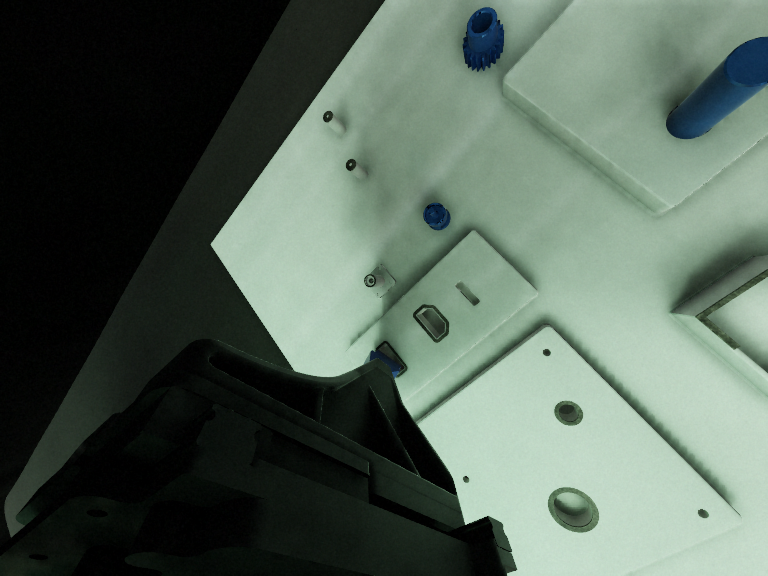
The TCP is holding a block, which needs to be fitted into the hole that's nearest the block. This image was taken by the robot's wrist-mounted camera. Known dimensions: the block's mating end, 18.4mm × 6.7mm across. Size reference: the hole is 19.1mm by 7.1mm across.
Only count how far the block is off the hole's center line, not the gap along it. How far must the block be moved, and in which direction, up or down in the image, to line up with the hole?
1.6 mm up

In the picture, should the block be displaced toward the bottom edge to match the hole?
No

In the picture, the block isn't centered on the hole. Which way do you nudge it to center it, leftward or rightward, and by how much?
Rightward, 2.1 mm

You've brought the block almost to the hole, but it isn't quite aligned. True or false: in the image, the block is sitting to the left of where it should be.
True

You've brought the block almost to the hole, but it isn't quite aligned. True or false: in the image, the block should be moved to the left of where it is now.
False

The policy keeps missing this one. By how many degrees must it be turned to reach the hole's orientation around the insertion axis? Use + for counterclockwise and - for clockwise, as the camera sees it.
-16.9°

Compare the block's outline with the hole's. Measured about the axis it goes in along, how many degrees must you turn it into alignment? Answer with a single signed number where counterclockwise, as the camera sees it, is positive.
-16.9 degrees
